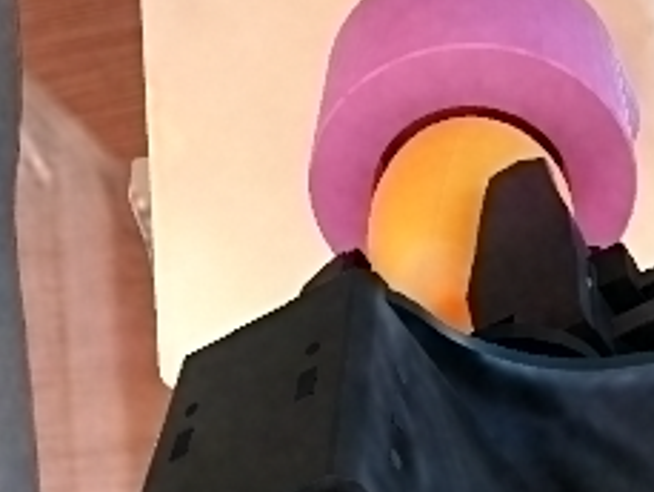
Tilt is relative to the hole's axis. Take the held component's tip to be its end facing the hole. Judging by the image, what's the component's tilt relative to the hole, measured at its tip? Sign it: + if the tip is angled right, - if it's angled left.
8°

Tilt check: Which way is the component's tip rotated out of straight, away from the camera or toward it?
The tip is rotated 18° away from the camera.

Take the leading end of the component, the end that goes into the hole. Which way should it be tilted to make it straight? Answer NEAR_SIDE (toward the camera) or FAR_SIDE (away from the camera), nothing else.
NEAR_SIDE
